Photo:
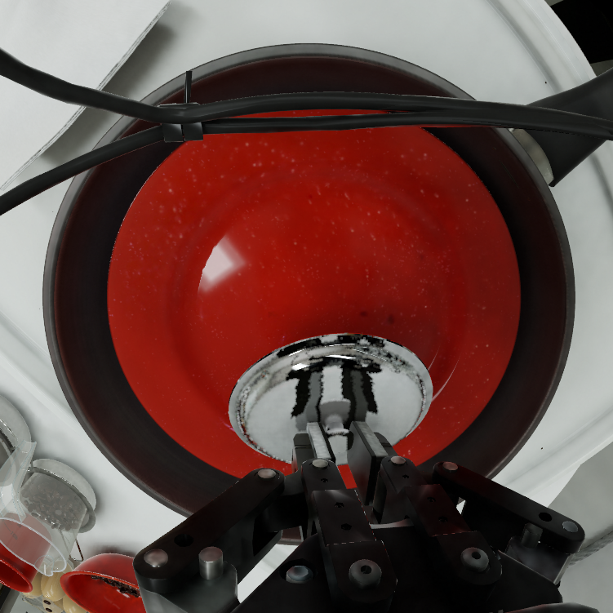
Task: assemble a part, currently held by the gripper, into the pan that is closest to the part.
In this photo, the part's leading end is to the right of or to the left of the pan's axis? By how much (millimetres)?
2.2 mm right
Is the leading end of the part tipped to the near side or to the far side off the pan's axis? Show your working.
Leading end at (332, 411)
10 mm back along its center line: (334, 429)
If it were straight, that would be at (334, 424)
The difference has a component of 5.5 px to the far side
At about 1.77 px/mm, that's 5.5 / 1.77 = 3.1 mm
Its tail end leans asin(3.1 / 10) = 18° that way, so its leading end points to the near side
Final answer: Near side
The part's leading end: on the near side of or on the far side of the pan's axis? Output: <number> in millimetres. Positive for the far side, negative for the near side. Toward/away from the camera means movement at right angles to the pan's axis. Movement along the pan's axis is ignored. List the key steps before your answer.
Leading end at (332, 411), pan at (320, 365)
Gap along the axis ≈ 24.7 mm
Pushed straight in, it lands at (328, 384)
Its miss has a component of 19.6 px to the far side
Scale that way ≈ 1.69 px/mm
Offset = 19.6 / 1.69 = 11.6 mm
Final answer: +11.6
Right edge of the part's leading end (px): (431, 396)
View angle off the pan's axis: 28°
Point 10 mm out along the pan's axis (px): (322, 375)
